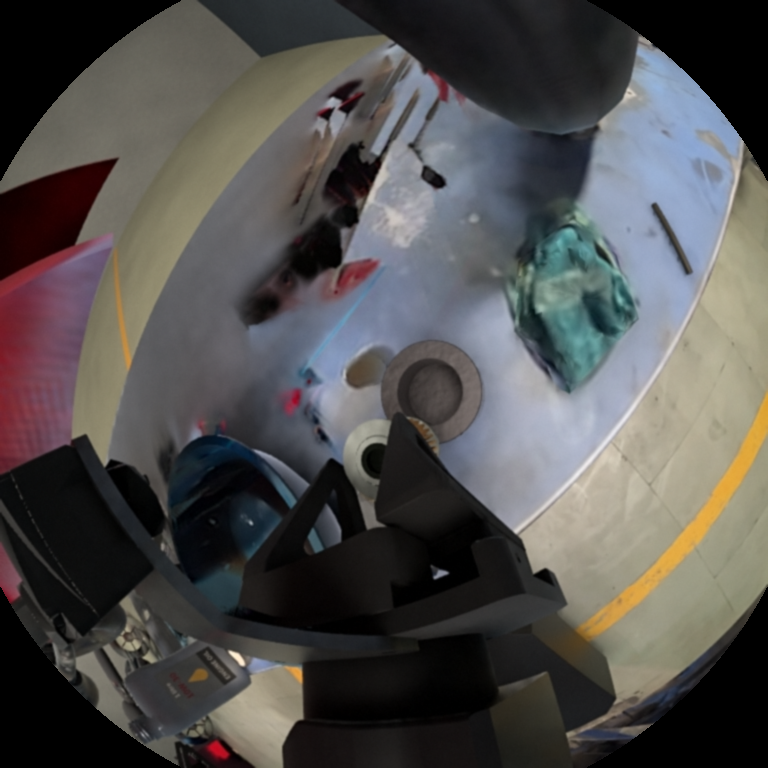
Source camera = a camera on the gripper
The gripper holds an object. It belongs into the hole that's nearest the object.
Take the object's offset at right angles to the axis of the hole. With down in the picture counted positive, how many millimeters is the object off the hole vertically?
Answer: 35.7 mm
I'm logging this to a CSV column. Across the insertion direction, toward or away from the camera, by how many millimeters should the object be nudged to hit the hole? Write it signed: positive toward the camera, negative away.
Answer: 18.2
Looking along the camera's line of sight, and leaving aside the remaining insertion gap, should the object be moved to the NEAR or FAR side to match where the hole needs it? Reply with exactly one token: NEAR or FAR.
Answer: NEAR
